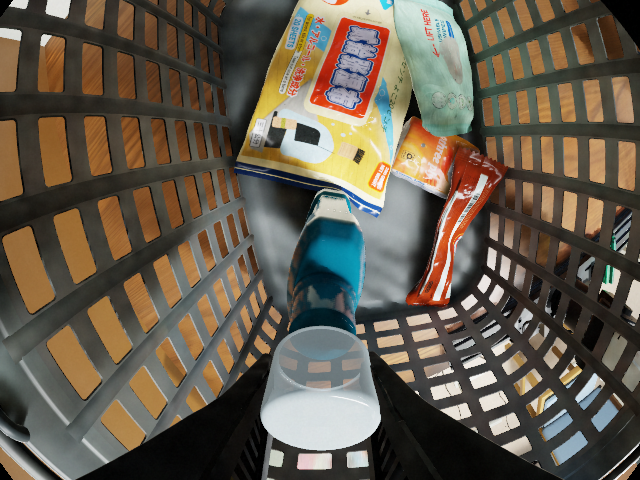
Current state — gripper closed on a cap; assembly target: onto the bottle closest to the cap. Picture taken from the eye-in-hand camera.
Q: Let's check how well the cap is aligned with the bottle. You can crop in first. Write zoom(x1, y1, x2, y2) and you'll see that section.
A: zoom(250, 280, 440, 470)
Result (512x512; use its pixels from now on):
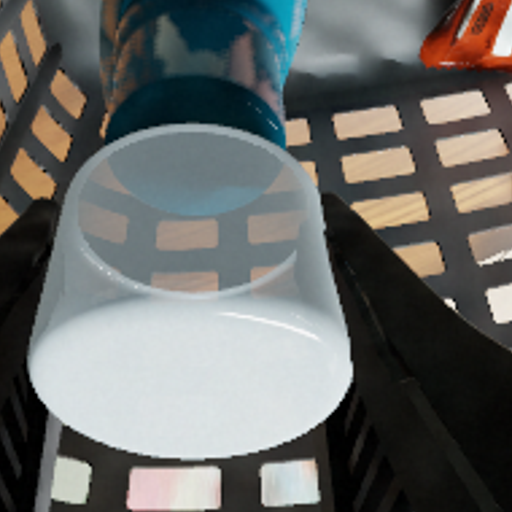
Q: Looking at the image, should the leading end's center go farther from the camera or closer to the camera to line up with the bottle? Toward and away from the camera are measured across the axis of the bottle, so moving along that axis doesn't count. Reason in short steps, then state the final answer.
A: Leading end at (192, 220), bottle at (195, 155)
Gap along the axis ≈ 11.7 mm
Pushed straight on, it lands at (195, 164)
Its miss has a component of 8.2 px farther from the camera
Scale that way ≈ 5.37 px/mm
Offset = 8.2 / 5.37 = 1.5 mm
Final answer: Closer
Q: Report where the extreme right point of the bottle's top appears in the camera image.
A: (287, 158)
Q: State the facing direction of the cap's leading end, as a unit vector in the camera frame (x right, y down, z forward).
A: [0.02, -0.32, 0.95]
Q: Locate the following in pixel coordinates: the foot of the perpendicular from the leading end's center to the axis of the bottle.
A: (192, 212)
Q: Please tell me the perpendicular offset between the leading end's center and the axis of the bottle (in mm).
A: 1.5 mm
